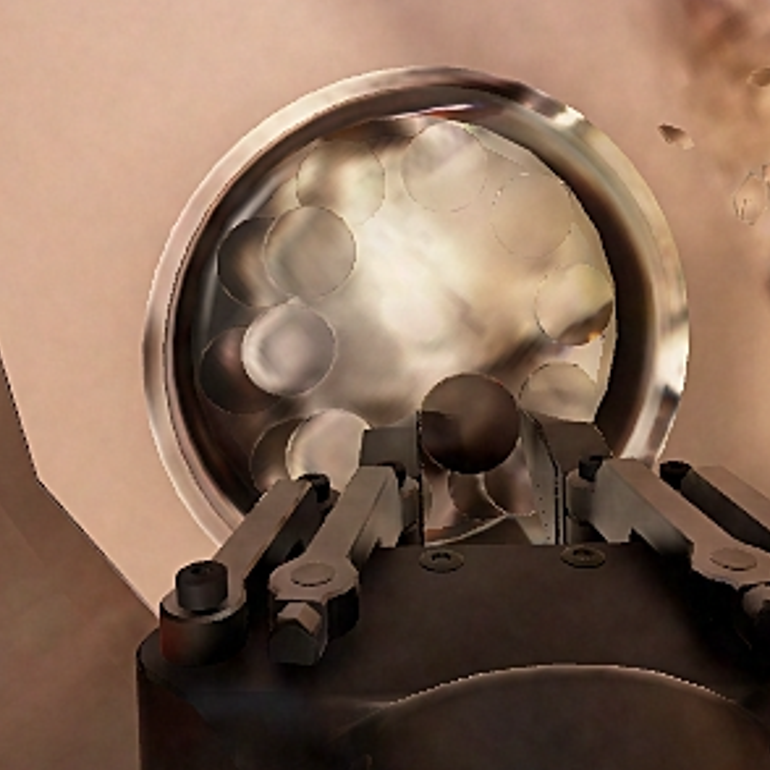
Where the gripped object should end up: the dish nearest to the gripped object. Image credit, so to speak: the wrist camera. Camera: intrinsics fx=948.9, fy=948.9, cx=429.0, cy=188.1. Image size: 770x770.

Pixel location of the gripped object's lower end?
(469, 422)
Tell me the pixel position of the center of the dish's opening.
(434, 347)
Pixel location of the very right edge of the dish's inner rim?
(672, 335)
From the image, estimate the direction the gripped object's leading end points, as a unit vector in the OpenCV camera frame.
[-0.02, -0.10, 0.99]
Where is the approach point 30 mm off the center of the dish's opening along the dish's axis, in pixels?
(464, 375)
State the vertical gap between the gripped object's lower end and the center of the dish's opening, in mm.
26.3 mm
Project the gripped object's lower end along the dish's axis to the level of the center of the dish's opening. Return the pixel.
(442, 393)
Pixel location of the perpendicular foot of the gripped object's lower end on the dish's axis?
(460, 371)
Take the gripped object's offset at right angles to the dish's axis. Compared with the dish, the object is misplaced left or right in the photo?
Right
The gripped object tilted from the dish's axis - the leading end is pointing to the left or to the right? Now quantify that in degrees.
Right, 12°
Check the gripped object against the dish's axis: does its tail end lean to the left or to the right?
Left
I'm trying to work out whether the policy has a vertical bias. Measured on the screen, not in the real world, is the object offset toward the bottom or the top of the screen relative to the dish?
Bottom
